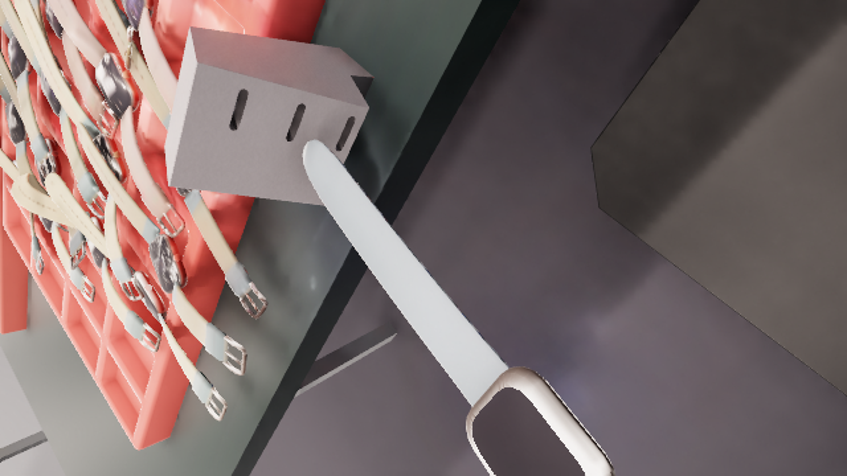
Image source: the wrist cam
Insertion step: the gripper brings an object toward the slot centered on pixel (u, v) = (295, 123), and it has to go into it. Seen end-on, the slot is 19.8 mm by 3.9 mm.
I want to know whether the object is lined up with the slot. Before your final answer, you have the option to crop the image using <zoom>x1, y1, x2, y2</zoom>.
<zoom>230, 60, 410, 240</zoom>
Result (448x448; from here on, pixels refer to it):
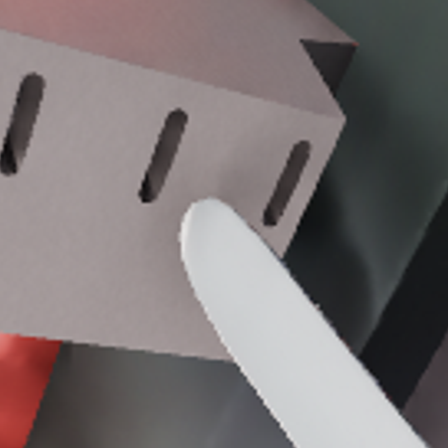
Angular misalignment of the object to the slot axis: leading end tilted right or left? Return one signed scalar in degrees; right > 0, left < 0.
-10.2
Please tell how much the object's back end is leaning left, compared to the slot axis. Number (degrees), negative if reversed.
-10.2
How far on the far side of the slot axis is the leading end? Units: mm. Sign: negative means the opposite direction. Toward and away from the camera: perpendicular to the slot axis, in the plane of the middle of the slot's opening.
9
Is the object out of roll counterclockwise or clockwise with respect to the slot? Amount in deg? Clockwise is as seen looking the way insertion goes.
Clockwise, 0.9°
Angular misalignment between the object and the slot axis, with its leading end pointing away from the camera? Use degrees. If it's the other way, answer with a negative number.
-4.8
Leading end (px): [189, 217]
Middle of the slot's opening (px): [163, 157]
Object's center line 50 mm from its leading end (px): [323, 397]
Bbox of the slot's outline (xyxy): [138, 108, 186, 203]
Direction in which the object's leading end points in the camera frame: [-0.55, -0.67, 0.51]
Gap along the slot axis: 7 mm
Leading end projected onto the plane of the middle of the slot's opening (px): [181, 195]
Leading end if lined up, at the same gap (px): [171, 179]
